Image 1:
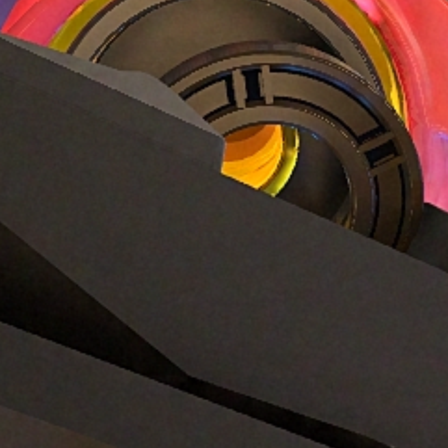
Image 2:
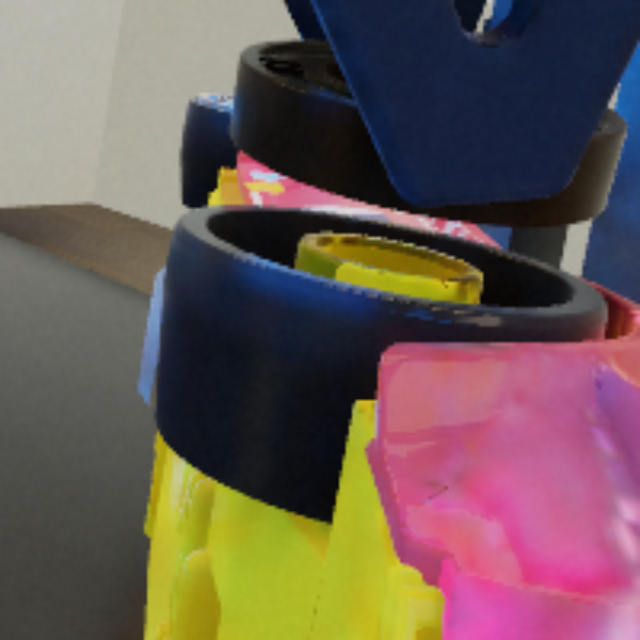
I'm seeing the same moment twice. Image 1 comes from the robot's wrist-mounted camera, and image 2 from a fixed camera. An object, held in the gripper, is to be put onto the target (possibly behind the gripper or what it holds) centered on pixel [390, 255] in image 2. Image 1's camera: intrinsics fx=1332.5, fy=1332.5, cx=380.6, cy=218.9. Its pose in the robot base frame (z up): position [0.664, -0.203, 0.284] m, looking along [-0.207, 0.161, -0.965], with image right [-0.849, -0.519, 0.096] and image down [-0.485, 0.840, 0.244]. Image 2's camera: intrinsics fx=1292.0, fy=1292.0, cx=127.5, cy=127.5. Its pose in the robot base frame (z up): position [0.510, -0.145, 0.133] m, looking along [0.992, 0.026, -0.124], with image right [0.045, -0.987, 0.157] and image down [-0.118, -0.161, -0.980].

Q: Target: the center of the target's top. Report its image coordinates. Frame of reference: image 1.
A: [224, 143]
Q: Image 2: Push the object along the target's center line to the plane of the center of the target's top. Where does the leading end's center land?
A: [392, 266]
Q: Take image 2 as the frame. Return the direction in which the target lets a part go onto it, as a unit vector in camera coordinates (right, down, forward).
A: [-0.16, 0.98, 0.12]
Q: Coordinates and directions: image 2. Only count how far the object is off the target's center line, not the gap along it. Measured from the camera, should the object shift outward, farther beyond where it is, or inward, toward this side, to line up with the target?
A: Outward
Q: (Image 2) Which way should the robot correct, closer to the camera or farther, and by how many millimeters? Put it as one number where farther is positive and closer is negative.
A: +6.1 mm
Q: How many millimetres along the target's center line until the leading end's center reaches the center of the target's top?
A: 11.1 mm
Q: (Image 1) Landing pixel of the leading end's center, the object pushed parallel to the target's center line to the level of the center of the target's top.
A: [260, 170]
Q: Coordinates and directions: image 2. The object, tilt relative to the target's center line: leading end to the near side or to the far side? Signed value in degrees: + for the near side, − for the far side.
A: -7.2
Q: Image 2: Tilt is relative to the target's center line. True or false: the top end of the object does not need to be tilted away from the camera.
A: False
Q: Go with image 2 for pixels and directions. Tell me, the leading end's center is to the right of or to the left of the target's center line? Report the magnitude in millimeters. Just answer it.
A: right, 0.4 mm
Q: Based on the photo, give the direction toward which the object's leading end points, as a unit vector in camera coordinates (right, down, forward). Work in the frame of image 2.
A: [-0.14, 0.96, 0.25]
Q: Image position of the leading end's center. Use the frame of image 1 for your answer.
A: [261, 188]
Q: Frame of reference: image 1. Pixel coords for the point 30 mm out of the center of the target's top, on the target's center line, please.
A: [219, 193]
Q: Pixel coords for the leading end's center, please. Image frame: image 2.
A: [412, 163]
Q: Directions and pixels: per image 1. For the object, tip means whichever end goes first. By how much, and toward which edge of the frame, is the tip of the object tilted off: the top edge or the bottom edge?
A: 4.2° toward the top edge
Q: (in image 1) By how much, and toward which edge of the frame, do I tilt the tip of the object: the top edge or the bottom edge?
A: 4.2° toward the bottom edge
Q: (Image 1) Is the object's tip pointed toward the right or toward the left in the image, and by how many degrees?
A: Toward the left, 6.0°
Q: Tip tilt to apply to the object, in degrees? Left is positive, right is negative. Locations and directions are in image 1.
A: -6.0°
